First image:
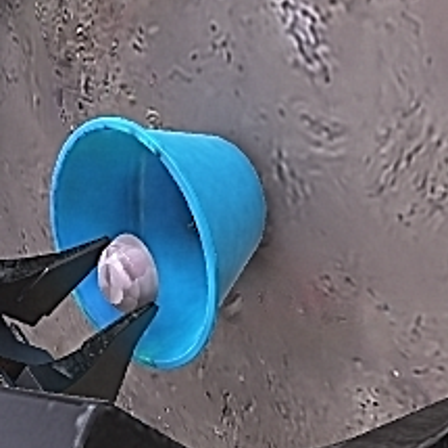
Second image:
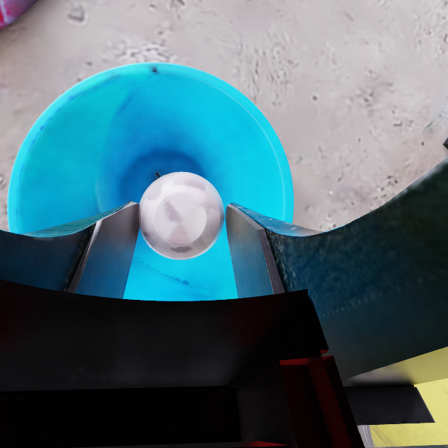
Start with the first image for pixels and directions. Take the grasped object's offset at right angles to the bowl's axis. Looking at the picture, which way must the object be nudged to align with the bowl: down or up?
Up
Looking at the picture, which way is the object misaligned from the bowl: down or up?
Down
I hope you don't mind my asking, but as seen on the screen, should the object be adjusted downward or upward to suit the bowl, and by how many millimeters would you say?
Upward, 15.6 mm
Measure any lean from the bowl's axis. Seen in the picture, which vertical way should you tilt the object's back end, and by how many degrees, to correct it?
Down, 4°
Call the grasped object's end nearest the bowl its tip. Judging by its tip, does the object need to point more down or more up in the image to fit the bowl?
up
